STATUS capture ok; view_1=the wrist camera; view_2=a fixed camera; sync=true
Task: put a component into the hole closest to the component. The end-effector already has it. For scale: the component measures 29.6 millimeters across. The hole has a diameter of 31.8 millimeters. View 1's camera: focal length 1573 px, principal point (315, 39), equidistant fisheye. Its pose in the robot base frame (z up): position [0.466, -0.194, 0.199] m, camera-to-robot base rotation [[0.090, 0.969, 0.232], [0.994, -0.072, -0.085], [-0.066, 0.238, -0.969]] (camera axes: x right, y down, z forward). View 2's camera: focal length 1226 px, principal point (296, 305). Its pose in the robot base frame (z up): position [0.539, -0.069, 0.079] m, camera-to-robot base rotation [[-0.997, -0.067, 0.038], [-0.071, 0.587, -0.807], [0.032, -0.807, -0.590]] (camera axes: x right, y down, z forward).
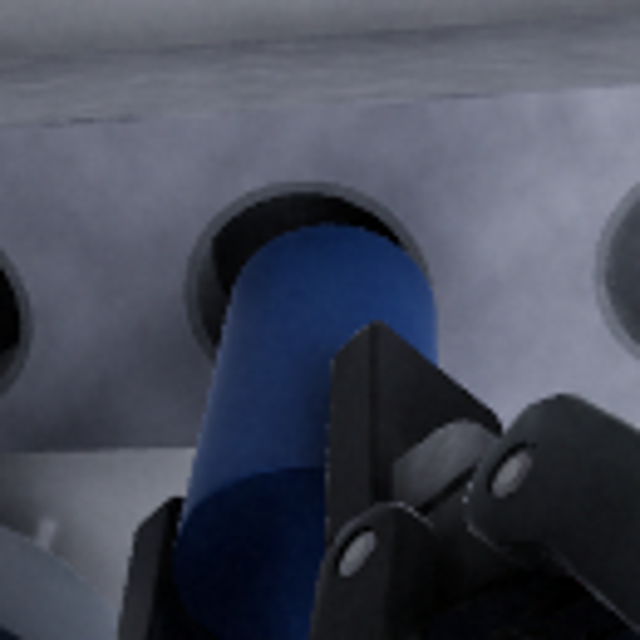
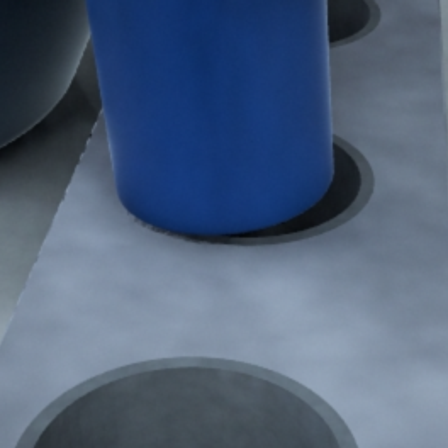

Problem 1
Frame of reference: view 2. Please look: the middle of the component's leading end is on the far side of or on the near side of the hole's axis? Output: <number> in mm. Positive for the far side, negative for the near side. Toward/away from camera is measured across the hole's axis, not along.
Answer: -3.2

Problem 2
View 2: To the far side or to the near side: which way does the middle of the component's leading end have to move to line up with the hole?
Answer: Far side

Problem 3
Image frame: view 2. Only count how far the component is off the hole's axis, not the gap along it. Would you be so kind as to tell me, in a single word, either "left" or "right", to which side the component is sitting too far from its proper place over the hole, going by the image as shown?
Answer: left

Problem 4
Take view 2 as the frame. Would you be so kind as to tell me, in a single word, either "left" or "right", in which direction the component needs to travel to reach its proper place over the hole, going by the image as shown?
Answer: right
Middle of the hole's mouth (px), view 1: (307, 297)
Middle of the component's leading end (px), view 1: (332, 316)
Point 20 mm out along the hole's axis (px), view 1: (296, 357)
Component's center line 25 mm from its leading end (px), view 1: (323, 409)
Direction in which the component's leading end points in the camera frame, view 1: [0.06, -0.32, 0.95]
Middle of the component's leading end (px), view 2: (225, 178)
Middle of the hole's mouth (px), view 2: (246, 175)
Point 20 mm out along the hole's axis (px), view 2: (248, 40)
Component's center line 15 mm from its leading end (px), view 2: (215, 77)
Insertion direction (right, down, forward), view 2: [-0.03, 0.81, 0.59]
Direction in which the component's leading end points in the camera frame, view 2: [0.05, 0.81, 0.58]
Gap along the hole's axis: 1.3 mm
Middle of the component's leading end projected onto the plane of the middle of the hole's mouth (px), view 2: (225, 186)
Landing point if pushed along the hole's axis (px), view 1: (333, 312)
